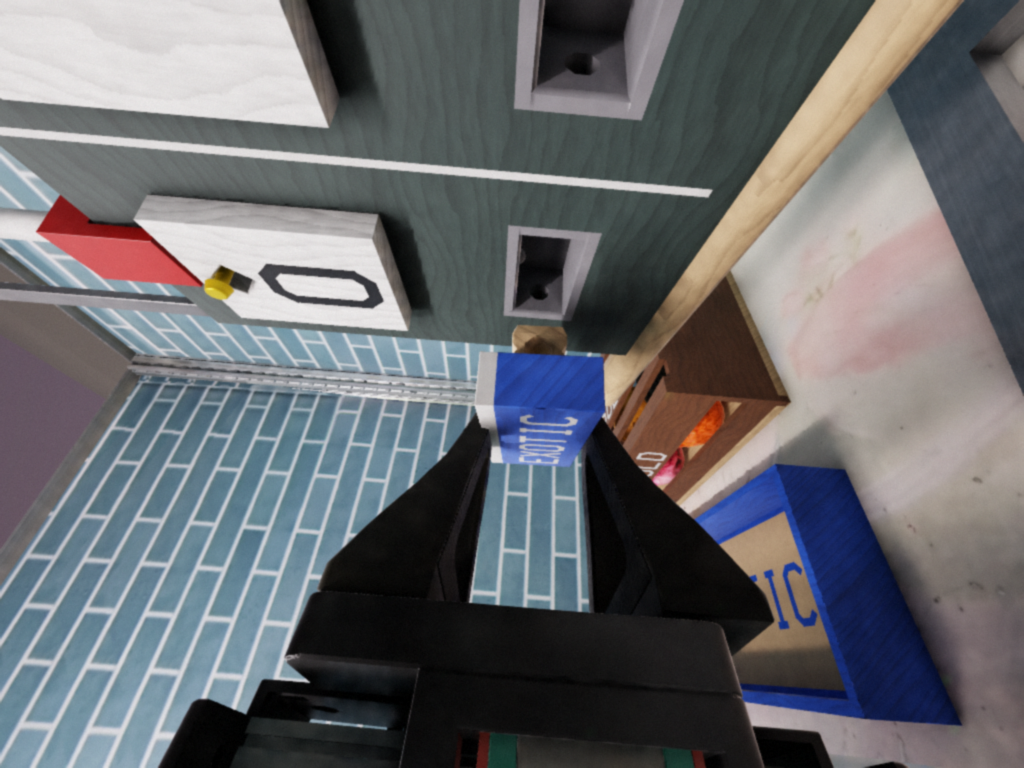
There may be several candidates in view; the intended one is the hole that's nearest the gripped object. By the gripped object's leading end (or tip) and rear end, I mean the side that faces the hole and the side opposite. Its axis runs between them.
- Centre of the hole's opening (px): [544, 280]
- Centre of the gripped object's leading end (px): [537, 351]
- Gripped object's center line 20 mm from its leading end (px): [535, 400]
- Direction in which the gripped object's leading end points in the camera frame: [0.06, -0.92, 0.38]
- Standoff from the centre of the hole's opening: 18.8 mm
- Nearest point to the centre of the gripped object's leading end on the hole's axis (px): [543, 326]
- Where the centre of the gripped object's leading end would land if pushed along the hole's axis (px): [539, 308]
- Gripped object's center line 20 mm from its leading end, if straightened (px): [535, 400]

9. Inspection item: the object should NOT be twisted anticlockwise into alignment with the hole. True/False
True

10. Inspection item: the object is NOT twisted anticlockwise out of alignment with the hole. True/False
False

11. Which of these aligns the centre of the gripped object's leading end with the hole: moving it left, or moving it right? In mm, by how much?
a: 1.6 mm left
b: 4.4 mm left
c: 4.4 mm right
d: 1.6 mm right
d

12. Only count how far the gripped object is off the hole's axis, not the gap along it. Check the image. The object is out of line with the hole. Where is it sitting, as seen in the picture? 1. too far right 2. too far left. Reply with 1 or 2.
2

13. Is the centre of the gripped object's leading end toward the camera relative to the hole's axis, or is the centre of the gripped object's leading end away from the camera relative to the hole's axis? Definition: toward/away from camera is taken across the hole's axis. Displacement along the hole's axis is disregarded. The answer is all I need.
Away

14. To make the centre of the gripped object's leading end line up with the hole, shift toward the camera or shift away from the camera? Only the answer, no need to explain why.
Toward
